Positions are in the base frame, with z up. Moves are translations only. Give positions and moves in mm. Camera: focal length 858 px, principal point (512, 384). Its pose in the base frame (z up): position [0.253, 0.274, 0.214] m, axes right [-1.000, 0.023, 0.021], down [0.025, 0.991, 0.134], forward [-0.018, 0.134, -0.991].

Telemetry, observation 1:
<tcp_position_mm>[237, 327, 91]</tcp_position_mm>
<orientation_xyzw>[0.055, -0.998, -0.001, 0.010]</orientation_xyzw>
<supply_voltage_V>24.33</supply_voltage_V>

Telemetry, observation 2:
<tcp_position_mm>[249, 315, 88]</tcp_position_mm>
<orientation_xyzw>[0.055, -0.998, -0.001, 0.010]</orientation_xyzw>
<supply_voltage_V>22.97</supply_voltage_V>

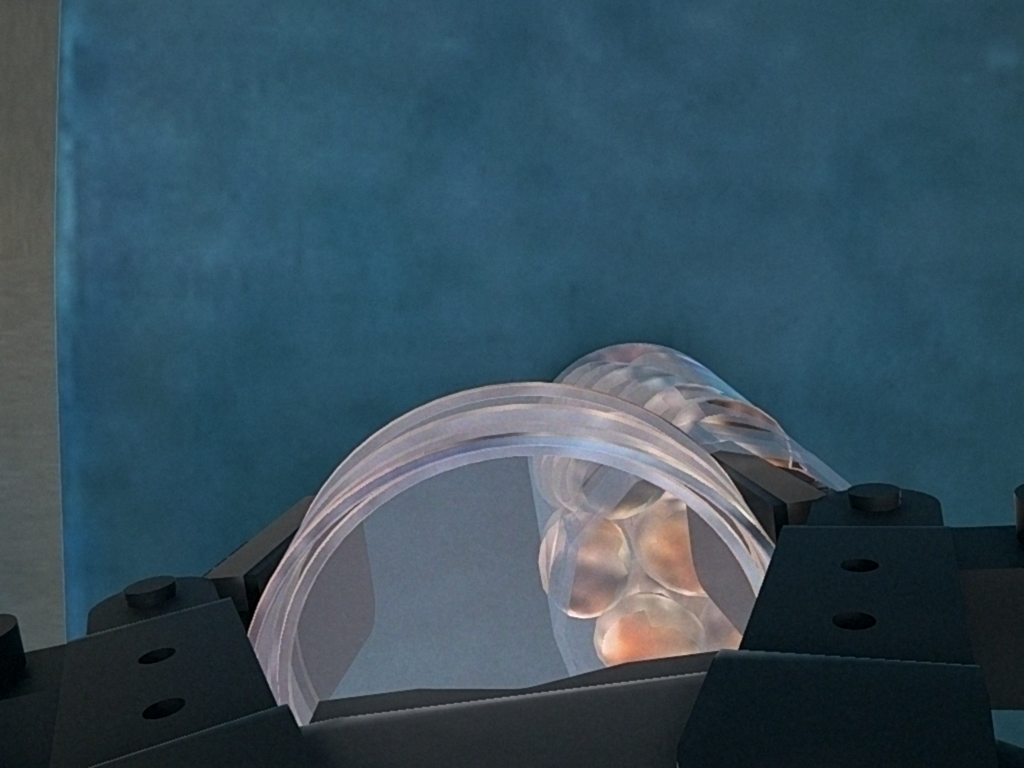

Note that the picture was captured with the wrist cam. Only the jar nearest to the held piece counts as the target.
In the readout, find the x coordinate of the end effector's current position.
249

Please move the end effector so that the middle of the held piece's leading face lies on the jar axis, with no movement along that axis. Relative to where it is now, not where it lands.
[-29, 8, 0]

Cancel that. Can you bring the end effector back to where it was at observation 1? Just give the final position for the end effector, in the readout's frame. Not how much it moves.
[237, 327, 91]
